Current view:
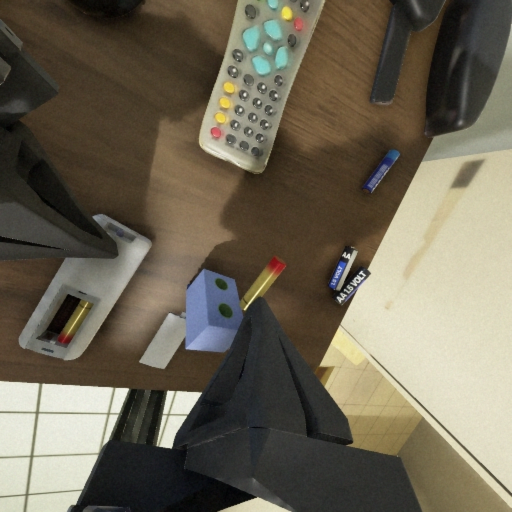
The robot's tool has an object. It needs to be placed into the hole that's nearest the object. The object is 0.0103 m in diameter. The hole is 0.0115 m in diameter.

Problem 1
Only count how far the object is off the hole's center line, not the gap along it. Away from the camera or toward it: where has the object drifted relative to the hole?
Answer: Away from it
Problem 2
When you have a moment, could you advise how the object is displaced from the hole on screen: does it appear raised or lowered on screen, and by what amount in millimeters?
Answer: Lowered, 7.9 mm
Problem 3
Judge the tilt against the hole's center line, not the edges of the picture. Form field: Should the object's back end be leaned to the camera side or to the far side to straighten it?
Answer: The back end should be leaned 6.3° to the camera side.
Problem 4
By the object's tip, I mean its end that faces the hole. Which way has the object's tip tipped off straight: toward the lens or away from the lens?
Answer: Toward the lens, by 6.3°.
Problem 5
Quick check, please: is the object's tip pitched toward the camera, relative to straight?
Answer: Yes
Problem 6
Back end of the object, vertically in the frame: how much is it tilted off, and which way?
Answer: 7.3°, up
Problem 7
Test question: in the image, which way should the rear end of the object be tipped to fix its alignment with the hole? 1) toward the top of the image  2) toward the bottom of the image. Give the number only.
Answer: 2
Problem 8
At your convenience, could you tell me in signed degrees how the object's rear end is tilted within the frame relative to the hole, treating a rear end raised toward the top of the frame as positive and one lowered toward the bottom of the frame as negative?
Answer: +7.3°
